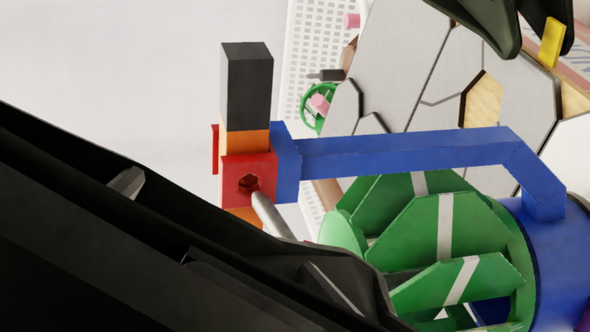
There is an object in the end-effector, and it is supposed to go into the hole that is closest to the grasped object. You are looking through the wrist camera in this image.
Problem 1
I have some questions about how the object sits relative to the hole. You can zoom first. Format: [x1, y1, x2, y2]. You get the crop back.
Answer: [200, 150, 300, 250]
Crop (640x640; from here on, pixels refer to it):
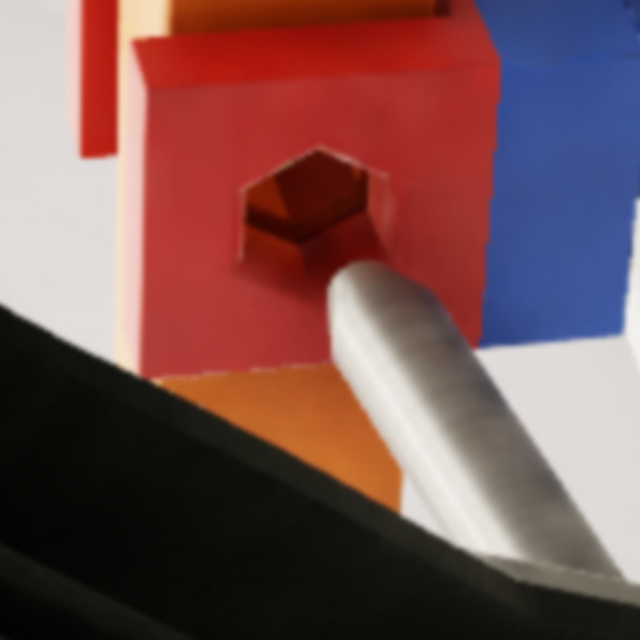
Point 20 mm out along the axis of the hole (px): (402, 470)
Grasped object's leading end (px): (357, 284)

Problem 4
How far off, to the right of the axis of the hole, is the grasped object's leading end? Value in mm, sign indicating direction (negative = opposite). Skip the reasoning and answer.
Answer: +1.0
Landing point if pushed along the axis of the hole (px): (345, 251)
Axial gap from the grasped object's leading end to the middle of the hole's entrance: 2.9 mm
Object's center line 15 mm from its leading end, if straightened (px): (422, 467)

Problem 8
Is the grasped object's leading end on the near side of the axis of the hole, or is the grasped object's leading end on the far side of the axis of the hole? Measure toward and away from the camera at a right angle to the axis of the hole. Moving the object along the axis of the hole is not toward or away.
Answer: Far side

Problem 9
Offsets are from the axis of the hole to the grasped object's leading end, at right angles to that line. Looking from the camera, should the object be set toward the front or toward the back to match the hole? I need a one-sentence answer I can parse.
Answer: It should be set toward the front.
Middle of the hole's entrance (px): (316, 226)
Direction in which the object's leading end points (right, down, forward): [-0.42, -0.55, 0.72]

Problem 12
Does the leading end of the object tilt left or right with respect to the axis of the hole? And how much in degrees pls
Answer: Left, 9 degrees

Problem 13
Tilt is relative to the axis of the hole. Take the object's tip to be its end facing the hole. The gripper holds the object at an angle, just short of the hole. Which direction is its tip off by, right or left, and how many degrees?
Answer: Left, 9 degrees
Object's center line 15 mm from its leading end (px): (476, 468)

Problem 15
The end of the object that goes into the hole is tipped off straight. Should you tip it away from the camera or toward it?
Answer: away

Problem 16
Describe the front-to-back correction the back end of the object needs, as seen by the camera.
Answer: Leaning toward the camera
